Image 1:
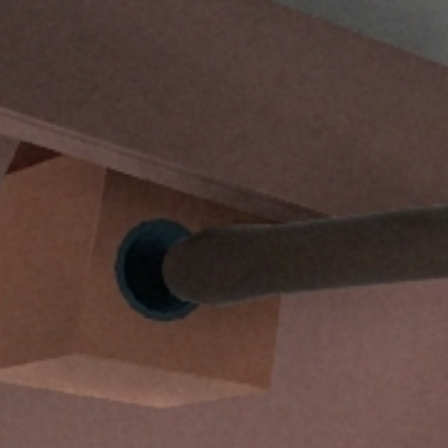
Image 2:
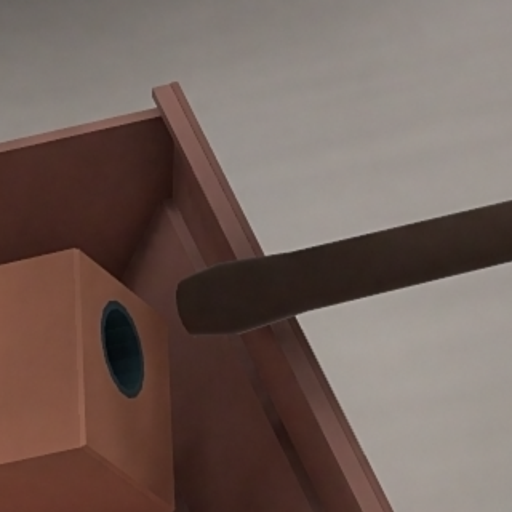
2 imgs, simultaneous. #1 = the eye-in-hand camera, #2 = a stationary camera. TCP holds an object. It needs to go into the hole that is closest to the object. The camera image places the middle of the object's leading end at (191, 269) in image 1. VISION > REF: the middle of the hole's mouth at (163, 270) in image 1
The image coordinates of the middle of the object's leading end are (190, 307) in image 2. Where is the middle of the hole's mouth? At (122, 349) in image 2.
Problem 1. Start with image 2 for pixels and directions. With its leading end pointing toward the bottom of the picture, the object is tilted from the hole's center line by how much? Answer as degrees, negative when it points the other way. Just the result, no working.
1

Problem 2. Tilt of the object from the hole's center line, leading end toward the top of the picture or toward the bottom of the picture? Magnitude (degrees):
Down, 1 degree

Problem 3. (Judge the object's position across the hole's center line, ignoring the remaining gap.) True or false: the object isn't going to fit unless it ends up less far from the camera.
False

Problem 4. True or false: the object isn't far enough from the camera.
True

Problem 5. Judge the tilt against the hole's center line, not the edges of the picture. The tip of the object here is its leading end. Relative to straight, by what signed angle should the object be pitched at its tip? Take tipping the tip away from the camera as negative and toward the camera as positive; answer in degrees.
+4°

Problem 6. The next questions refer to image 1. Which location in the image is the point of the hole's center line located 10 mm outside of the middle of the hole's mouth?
(216, 256)

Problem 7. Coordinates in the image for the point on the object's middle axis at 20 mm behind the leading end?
(311, 255)

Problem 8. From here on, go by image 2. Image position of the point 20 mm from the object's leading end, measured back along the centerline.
(347, 270)

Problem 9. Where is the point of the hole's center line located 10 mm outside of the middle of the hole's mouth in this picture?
(202, 331)

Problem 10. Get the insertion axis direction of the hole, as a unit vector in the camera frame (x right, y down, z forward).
[-0.91, 0.20, 0.37]

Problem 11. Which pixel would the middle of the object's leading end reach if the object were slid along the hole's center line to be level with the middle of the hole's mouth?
(114, 324)

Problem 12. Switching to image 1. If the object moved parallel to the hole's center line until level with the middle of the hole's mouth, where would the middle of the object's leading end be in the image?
(141, 281)
